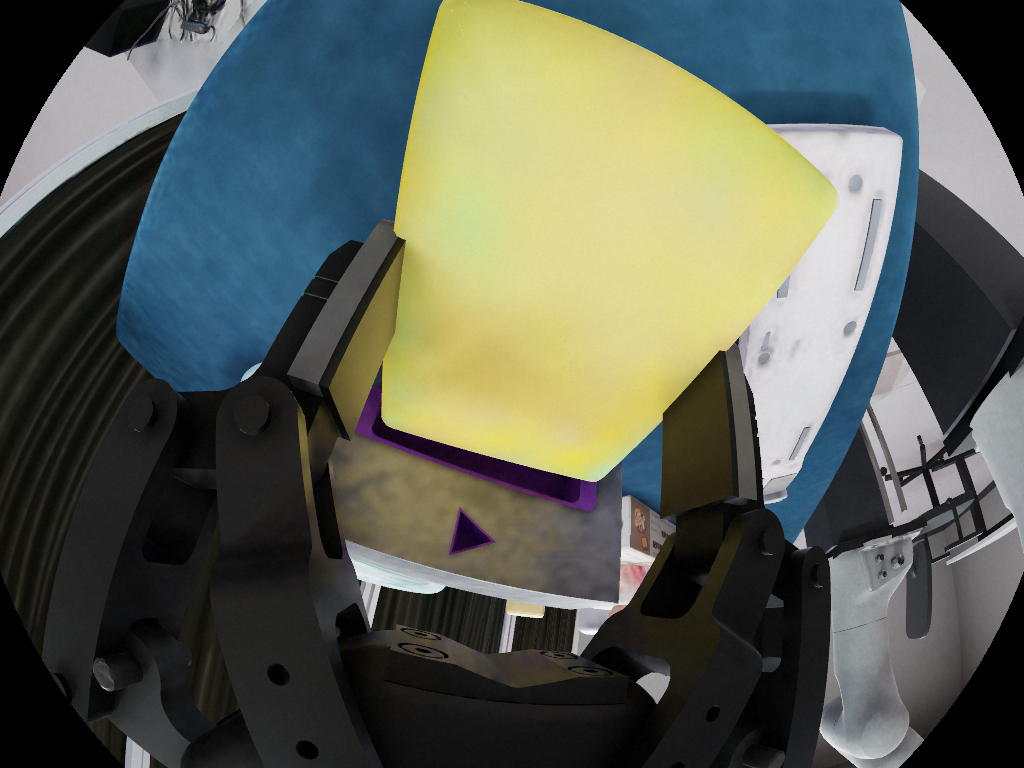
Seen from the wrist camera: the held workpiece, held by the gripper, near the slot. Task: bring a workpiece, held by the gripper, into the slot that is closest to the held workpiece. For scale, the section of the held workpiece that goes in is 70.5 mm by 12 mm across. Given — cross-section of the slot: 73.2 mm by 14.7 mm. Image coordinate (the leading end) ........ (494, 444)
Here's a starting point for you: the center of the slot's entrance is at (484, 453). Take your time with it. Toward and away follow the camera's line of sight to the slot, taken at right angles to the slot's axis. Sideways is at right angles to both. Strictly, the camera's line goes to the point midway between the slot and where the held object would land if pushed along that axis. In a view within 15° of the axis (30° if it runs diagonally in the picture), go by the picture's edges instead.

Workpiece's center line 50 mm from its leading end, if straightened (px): (588, 346)

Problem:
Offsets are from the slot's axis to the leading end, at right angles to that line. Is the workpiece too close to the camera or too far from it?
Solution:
Too far

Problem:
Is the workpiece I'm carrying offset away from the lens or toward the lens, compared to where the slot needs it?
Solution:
It's offset away from the lens.

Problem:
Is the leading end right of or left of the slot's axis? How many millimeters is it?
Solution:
0 mm
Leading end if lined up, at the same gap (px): (492, 446)
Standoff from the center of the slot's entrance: 6 mm
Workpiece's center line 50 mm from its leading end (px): (555, 324)

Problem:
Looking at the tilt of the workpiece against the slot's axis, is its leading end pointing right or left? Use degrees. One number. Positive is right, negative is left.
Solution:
9

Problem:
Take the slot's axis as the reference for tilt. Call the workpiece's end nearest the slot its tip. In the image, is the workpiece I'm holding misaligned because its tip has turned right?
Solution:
Yes
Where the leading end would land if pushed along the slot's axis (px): (486, 452)
